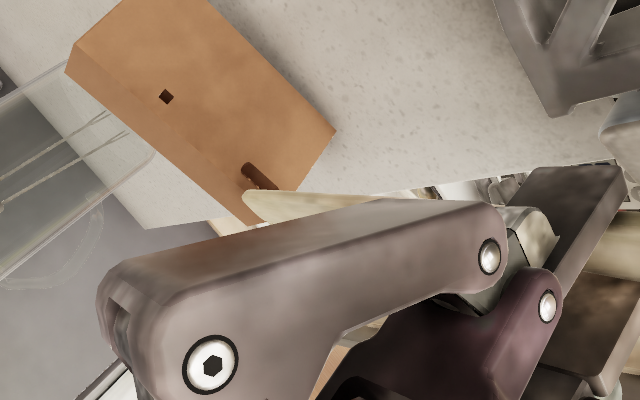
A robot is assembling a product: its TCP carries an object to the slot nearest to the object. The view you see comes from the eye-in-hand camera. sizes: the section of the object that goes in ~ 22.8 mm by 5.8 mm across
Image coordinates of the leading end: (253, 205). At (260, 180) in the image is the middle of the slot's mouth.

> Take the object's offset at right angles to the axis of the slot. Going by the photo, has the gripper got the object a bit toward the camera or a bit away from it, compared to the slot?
A bit toward the camera, 12.2 mm.
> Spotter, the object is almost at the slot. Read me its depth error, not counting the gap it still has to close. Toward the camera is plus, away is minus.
+12.2 mm
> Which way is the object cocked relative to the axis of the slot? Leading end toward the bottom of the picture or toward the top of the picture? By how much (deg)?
Up, 10.7°
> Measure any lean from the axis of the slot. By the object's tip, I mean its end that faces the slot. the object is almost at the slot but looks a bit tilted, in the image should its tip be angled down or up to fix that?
its tip should be angled down.
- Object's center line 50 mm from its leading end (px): (306, 211)
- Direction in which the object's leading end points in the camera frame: [-0.58, -0.04, 0.81]
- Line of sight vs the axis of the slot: 27.6°
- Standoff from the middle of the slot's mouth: 6.3 mm
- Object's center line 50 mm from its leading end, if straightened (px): (301, 190)
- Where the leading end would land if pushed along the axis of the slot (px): (248, 207)
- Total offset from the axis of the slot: 16.5 mm
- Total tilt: 10.7°
